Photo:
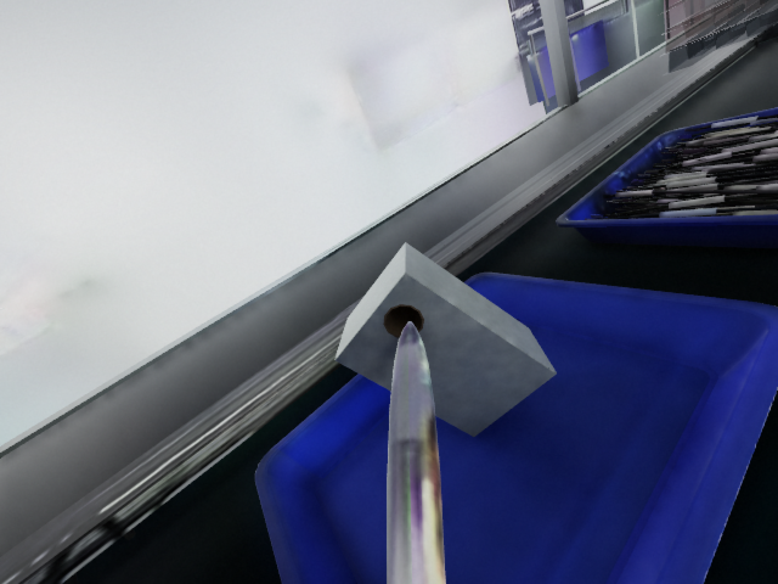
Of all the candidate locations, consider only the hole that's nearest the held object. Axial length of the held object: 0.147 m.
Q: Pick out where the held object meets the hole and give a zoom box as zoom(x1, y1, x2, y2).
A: zoom(340, 310, 470, 440)
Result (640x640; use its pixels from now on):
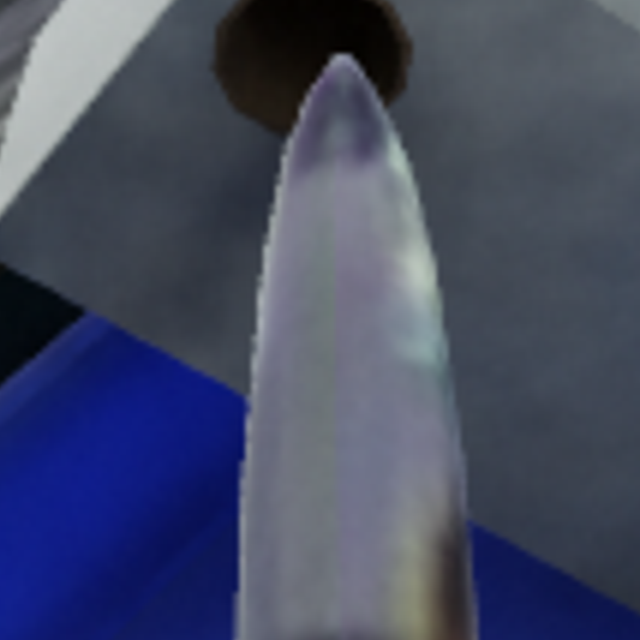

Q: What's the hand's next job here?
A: Swing the held object's tail end 3 deg nearer to the camera, pivoting on its leading end. Move the held object 2.8 mm to the left and 1.7 mm further from the camera. Then slide it straight in.
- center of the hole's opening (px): (311, 57)
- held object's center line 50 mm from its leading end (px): (354, 546)
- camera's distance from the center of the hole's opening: 14.2 cm
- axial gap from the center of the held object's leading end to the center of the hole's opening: 3.3 mm
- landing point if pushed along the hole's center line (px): (341, 42)
